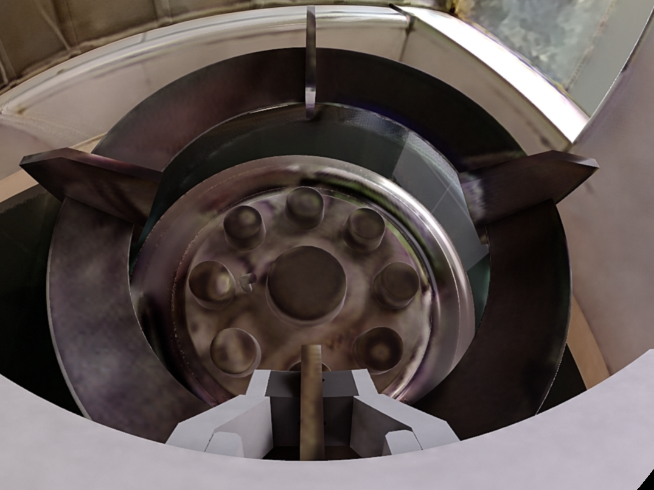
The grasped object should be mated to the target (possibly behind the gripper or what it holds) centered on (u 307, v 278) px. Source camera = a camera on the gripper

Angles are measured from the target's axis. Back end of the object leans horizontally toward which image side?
Left
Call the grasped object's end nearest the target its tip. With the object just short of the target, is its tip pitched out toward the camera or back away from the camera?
Back away from the camera
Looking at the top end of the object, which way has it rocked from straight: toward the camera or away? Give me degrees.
Toward the camera, 2.0°
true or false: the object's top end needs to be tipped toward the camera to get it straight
false
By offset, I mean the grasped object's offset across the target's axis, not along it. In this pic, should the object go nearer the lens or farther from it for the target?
Nearer
